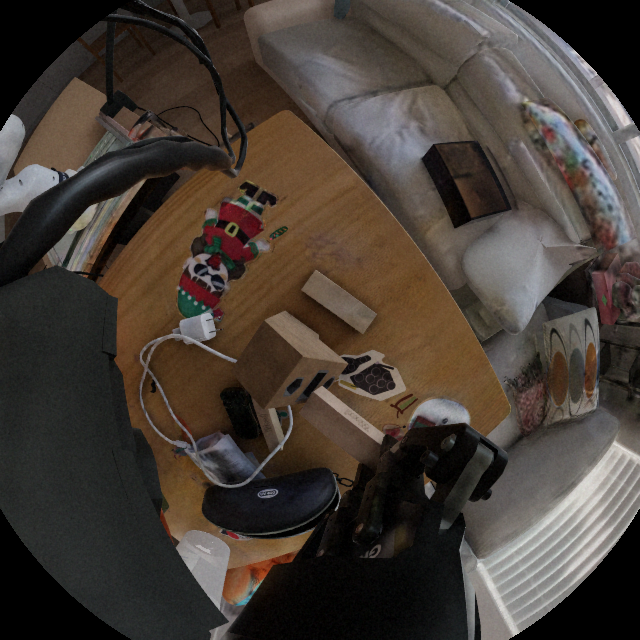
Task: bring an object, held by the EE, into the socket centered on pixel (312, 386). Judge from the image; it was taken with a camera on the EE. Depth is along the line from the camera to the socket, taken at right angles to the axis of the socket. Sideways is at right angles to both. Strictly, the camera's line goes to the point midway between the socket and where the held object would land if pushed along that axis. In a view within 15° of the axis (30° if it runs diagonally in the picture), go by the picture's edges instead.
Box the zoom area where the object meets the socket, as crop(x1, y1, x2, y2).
crop(260, 340, 400, 480)
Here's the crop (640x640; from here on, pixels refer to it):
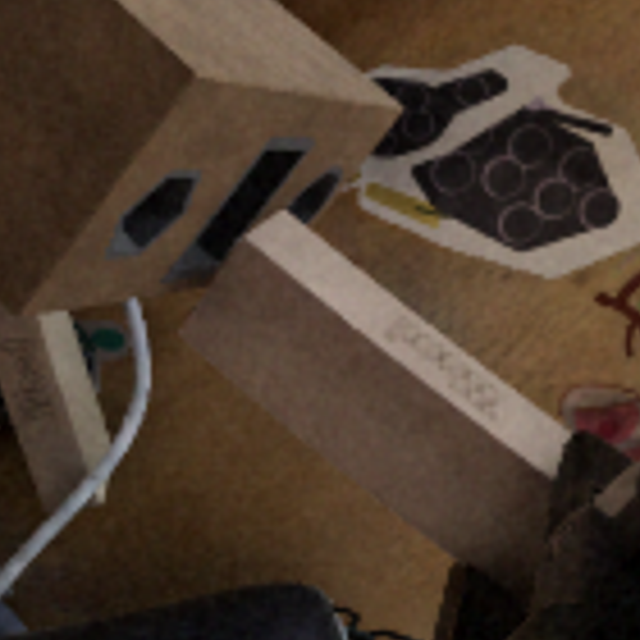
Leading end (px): [229, 271]
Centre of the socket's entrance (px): [240, 210]
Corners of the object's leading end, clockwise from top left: [243, 234], [283, 207], [217, 303], [175, 334]
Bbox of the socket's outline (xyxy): [172, 149, 305, 271]
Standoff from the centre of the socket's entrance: 4.2 mm
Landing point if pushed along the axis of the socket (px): [212, 254]
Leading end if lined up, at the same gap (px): [258, 226]
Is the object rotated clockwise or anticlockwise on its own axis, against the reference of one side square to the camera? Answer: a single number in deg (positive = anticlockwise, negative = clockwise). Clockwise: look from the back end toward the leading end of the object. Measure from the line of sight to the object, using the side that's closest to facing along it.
+35
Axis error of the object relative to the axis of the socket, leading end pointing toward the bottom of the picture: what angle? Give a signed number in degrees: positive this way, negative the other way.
+3
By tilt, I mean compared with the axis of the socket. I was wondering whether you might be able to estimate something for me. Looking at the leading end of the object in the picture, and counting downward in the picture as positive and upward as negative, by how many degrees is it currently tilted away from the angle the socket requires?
+3°
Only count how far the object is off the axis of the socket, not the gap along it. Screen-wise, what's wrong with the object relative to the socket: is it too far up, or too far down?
It's too far down on the screen.
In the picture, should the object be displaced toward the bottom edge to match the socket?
No
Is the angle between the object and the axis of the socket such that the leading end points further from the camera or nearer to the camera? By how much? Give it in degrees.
Nearer, 7°
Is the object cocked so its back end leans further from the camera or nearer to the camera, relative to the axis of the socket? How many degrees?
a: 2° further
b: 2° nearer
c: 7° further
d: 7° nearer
c
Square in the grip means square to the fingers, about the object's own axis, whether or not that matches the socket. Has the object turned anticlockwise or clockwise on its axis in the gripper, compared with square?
Anticlockwise
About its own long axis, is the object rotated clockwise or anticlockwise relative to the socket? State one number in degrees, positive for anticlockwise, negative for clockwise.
+15
